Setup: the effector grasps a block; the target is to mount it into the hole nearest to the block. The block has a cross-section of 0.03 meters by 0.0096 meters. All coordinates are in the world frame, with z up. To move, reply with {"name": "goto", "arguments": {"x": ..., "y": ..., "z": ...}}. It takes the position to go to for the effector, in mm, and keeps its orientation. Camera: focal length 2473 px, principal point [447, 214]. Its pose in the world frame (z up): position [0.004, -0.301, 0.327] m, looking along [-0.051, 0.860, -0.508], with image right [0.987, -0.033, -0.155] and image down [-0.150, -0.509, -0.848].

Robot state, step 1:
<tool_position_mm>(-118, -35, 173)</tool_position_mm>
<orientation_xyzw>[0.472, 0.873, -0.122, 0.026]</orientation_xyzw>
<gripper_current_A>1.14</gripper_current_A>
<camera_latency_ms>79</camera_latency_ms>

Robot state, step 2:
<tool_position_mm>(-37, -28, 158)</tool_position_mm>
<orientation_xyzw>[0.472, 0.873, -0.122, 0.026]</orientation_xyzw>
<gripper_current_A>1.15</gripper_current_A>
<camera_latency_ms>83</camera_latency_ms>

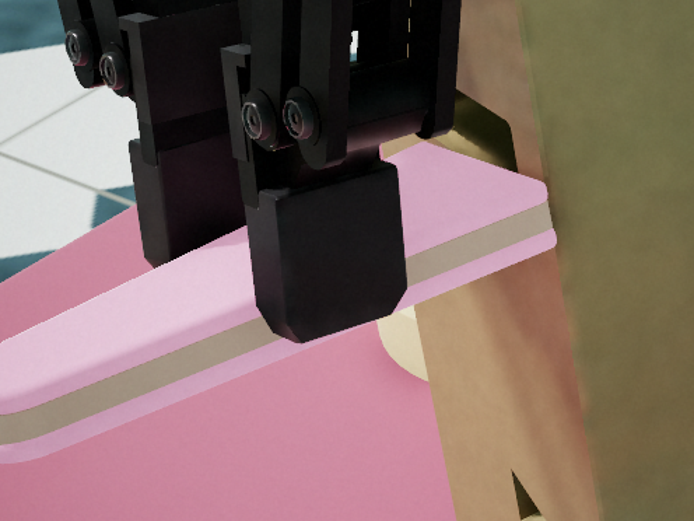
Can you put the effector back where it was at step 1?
{"name": "goto", "arguments": {"x": -118, "y": -35, "z": 173}}

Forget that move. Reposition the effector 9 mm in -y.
{"name": "goto", "arguments": {"x": -37, "y": -37, "z": 158}}
